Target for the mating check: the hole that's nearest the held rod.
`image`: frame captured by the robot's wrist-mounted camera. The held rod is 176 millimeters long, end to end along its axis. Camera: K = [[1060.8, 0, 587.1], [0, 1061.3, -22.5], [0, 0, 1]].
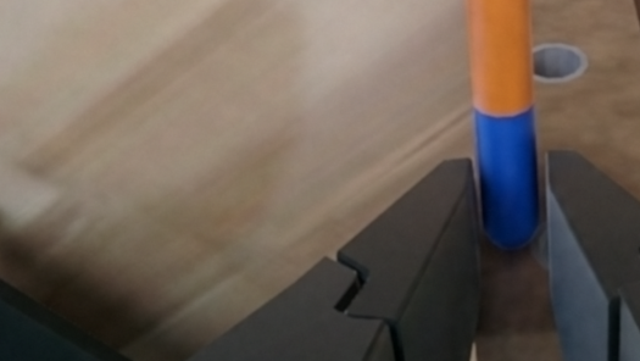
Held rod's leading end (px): [512, 242]
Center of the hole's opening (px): [573, 243]
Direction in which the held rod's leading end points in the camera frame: [0.02, 0.90, 0.44]
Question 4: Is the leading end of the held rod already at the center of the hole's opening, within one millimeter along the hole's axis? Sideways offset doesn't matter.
Yes
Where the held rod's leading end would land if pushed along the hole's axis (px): [512, 247]
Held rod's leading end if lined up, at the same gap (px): [573, 239]
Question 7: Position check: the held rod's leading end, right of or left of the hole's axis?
Left
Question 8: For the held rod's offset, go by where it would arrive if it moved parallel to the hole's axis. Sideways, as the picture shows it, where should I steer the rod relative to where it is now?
Further right
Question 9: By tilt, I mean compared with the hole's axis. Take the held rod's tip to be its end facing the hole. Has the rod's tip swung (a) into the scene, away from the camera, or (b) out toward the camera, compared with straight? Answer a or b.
b
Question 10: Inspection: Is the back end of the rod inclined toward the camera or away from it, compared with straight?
The back end is inclined 4.5° away from the camera.
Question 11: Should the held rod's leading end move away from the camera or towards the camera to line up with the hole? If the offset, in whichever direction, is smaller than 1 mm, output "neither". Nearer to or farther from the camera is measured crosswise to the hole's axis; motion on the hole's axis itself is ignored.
neither
